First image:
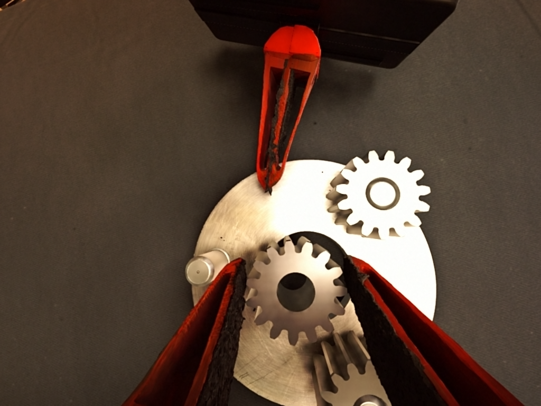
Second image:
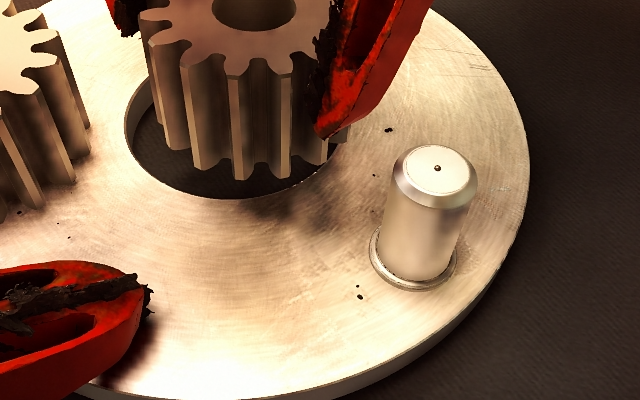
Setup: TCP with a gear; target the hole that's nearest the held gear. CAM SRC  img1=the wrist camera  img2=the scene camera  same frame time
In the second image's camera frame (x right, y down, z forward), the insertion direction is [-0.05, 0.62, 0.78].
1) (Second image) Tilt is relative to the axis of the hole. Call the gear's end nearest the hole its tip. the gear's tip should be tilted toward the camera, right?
no
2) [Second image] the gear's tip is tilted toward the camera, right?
yes
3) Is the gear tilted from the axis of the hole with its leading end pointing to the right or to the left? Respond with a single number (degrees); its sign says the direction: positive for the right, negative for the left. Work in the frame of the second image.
-1
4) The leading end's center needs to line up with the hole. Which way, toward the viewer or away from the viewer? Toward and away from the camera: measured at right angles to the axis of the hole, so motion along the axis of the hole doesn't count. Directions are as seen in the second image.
Away
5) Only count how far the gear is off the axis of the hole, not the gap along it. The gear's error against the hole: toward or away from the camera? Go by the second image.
Toward
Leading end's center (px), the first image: [292, 275]
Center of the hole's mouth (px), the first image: [308, 276]
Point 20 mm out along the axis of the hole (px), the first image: [312, 286]
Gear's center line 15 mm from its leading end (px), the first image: [294, 284]
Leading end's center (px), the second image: [257, 110]
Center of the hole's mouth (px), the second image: [236, 114]
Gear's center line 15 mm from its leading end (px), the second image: [255, 53]
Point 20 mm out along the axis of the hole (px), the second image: [230, 44]
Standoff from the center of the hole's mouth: 8 mm
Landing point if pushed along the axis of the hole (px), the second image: [258, 137]
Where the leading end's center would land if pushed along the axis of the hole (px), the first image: [292, 271]
